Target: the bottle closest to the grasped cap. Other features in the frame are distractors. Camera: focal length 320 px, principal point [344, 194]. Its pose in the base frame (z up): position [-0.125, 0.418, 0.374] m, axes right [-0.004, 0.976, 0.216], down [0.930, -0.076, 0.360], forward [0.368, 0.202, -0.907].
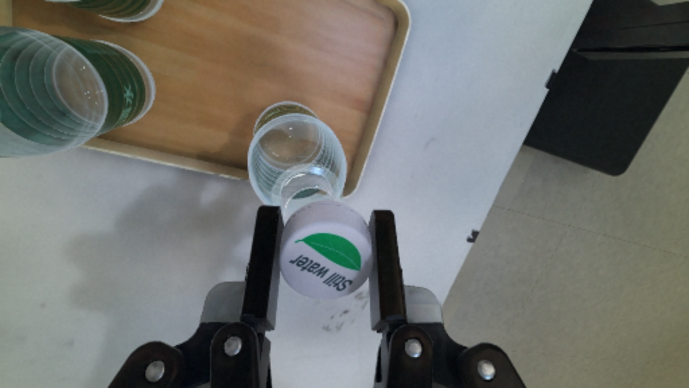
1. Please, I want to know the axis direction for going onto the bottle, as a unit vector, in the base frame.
[0.00, 0.00, -1.00]
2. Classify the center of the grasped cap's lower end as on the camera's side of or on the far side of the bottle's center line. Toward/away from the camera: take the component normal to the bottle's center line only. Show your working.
Leading end at [326, 239], bottle at [311, 212]
Gap along the axis ≈ 22.9 mm
Pushed straight on, it lands at [317, 213]
Its miss has a component of 3.4 px away from the camera
Scale that way ≈ 2.05 px/mm
Offset = 3.4 / 2.05 = 1.7 mm
Answer: Far side
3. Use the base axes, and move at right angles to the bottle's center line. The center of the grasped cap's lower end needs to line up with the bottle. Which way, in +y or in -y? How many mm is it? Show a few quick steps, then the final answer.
Move right ≈ -2.3 mm, along [-0.24, 0.97, 0.00]
Move away from the camera ≈ -1.7 mm, along [0.97, 0.24, 0.00]
y: -2.3 × 0.97 + -1.7 × 0.24 = -2.6 mm
Answer: -y, 2.6 mm
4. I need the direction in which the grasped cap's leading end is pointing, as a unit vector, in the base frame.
[-0.04, 0.16, -0.99]
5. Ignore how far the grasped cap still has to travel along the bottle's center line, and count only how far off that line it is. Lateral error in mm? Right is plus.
2.3 mm
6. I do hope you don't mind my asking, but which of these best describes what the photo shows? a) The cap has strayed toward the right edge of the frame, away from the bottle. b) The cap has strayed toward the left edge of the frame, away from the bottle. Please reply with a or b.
a
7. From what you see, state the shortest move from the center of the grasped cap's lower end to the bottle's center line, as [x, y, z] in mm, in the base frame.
[-1.1, -2.7, 0.0]
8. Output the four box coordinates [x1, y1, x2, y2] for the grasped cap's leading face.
[282, 200, 369, 274]
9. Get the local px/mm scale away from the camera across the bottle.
2.1
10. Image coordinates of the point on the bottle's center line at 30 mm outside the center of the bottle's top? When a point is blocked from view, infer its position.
[322, 247]
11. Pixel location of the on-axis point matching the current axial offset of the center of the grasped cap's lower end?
[319, 237]
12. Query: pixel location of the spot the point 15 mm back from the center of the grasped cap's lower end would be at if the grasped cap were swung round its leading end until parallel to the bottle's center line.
[333, 261]
